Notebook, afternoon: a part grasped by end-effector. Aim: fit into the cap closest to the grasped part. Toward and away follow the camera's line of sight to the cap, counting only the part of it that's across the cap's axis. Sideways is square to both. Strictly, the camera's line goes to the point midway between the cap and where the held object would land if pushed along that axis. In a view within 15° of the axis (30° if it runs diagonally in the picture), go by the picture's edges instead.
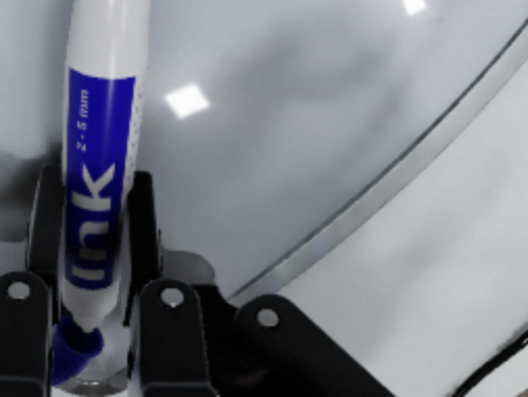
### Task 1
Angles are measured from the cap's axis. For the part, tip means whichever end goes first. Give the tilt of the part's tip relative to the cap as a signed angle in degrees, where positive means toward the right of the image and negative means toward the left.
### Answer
+20°
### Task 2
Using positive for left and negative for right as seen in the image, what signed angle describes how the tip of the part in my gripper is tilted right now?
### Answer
-20°
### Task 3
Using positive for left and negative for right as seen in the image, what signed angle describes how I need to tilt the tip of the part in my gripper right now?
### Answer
20°
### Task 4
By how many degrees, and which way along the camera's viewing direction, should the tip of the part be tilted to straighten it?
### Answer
17° toward the camera
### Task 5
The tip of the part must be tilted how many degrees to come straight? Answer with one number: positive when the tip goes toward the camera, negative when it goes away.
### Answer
+17°
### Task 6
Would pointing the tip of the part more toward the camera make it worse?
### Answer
No
